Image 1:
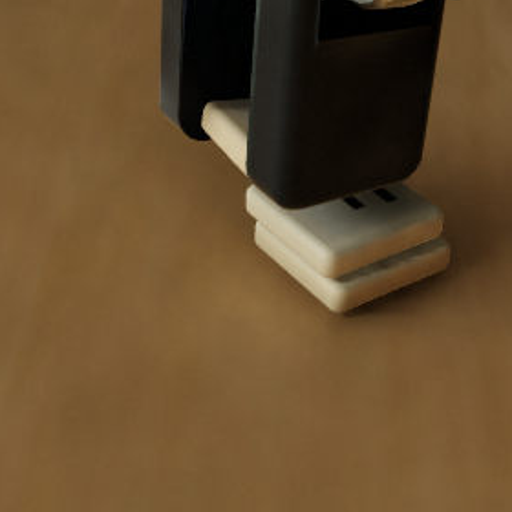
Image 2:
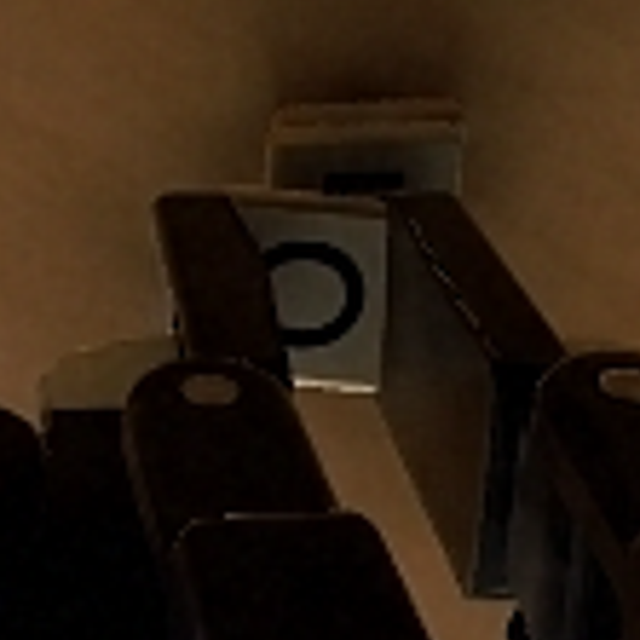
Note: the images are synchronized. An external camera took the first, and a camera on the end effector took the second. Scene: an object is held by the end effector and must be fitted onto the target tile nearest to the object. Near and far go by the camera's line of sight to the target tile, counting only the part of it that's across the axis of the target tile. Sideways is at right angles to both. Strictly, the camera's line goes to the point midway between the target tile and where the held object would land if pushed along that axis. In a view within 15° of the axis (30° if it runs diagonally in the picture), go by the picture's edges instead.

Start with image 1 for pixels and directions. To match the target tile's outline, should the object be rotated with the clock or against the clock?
against

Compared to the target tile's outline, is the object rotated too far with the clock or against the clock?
with

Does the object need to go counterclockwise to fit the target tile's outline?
Yes

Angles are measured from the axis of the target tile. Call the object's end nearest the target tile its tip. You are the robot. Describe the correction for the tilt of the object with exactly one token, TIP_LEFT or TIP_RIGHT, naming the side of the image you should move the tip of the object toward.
TIP_RIGHT

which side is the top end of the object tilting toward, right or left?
right

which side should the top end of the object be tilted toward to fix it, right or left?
left

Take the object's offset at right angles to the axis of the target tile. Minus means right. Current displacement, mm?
7 mm

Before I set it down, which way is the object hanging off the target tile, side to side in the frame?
Left

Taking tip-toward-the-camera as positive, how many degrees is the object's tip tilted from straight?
7 degrees

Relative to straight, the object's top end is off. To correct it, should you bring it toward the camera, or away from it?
toward

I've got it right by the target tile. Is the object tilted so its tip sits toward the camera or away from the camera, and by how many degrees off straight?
Tip toward the camera, 7°

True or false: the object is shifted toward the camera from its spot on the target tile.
False

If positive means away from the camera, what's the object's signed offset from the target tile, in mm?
+4 mm

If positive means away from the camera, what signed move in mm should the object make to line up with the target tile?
-4 mm
